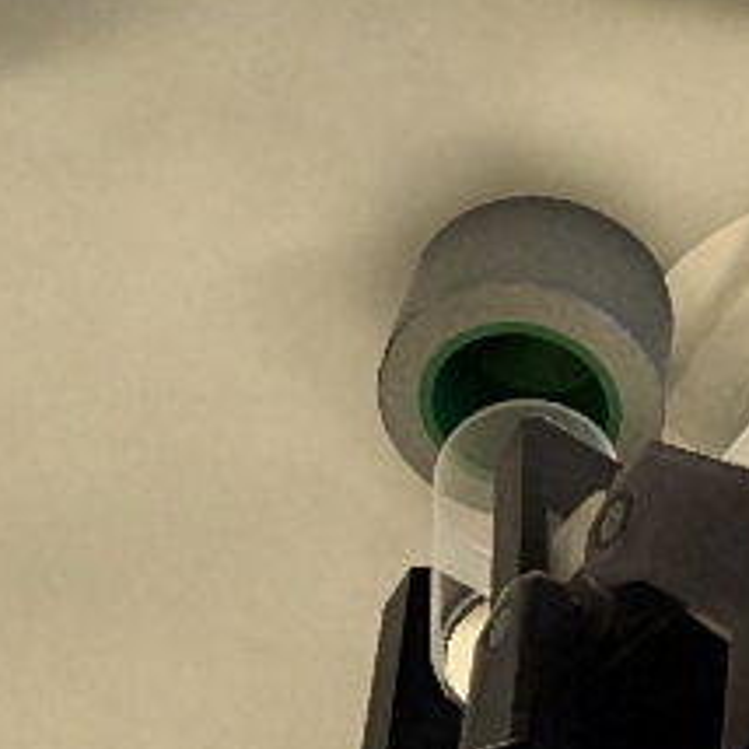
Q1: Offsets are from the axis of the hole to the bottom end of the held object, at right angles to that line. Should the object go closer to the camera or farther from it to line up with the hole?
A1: Farther

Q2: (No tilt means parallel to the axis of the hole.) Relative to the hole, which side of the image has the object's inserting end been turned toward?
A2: Left

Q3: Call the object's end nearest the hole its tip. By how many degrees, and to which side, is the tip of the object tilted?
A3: 6° to the left

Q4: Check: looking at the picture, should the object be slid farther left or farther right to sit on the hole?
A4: Farther left

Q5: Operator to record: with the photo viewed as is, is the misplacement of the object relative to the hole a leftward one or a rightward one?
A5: Rightward

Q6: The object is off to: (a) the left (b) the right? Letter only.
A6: b

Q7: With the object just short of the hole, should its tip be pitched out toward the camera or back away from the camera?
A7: Out toward the camera

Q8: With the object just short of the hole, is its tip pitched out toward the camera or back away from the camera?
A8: Back away from the camera
